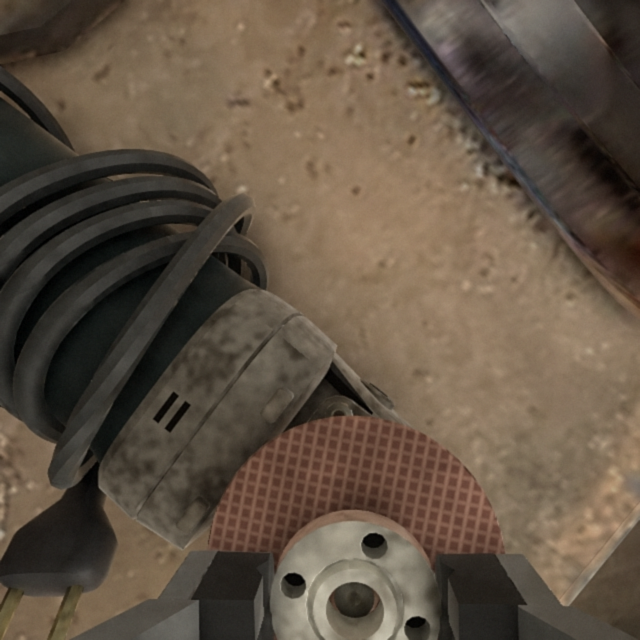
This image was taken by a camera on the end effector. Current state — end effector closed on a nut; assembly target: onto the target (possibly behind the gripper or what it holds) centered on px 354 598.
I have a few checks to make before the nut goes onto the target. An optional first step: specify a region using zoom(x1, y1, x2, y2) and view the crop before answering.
zoom(210, 370, 480, 640)
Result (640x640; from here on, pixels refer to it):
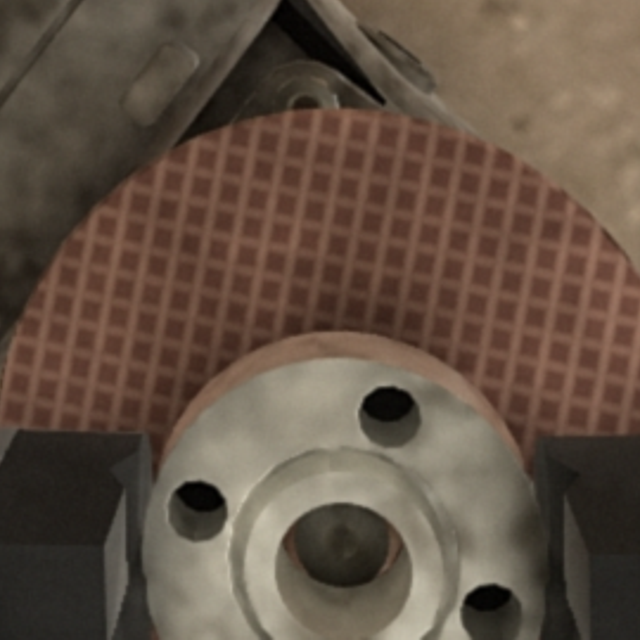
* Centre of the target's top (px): [341, 540]
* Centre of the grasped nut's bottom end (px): [342, 523]
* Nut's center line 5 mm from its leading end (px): [343, 563]
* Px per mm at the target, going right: 12.6
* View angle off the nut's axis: 30.1°
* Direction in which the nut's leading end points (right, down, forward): [0.06, 0.01, 1.00]
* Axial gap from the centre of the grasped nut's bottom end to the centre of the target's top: 1.4 mm
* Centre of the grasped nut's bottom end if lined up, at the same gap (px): [342, 551]
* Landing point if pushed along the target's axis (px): [342, 513]
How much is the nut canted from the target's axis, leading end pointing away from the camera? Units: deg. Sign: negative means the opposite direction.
-0.5
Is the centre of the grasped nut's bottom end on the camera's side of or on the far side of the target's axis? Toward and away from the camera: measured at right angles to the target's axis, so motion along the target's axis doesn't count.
Camera's side
